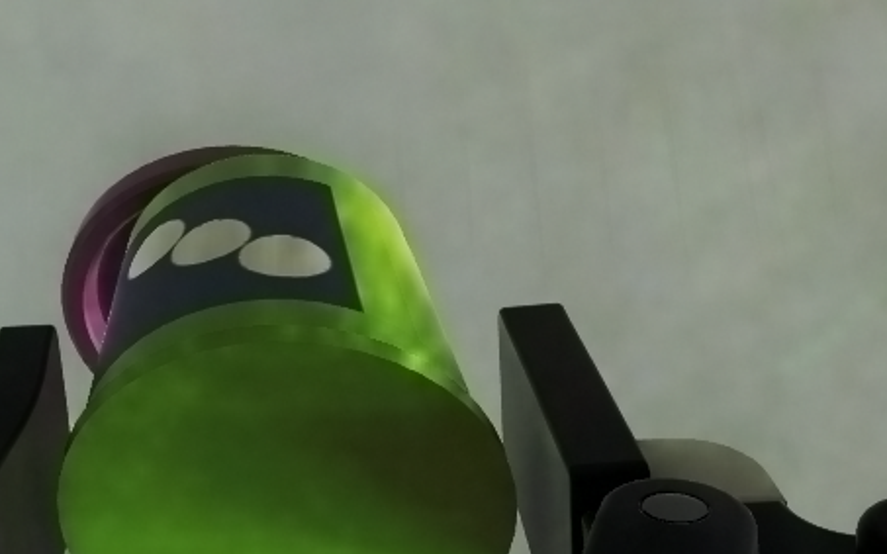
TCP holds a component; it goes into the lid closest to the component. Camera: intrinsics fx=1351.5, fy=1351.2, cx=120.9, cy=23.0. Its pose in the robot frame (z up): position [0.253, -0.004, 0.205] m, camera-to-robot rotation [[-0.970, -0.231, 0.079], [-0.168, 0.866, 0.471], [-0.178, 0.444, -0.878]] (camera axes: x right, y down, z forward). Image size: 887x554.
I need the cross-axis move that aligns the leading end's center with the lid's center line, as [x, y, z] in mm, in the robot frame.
[2.0, 11.7, 0.0]

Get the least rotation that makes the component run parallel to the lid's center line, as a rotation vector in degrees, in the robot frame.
[-3, 4, 0]

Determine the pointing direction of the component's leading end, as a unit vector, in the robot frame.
[0.08, 0.05, -1.00]

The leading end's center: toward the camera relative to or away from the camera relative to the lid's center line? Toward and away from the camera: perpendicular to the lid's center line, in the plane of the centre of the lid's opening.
Toward

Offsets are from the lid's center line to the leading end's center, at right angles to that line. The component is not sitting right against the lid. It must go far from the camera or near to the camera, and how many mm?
Far from the camera, by 11 mm.

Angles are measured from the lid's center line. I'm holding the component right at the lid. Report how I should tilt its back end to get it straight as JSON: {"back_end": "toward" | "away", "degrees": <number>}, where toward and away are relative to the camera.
{"back_end": "away", "degrees": 2}

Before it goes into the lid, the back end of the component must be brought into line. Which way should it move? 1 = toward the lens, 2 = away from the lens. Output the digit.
2

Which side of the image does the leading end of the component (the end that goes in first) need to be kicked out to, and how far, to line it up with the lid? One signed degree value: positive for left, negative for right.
-5°

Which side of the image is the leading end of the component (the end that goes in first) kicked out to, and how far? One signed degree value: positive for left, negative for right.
5°

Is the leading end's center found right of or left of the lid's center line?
Right

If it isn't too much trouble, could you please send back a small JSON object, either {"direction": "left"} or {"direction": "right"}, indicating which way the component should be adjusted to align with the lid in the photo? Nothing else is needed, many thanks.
{"direction": "left"}

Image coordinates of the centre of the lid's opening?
(235, 314)

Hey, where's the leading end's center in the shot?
(265, 262)

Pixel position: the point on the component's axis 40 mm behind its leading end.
(266, 475)

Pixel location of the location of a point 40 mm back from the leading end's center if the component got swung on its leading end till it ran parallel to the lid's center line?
(234, 481)

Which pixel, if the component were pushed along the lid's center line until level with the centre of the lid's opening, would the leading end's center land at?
(266, 252)
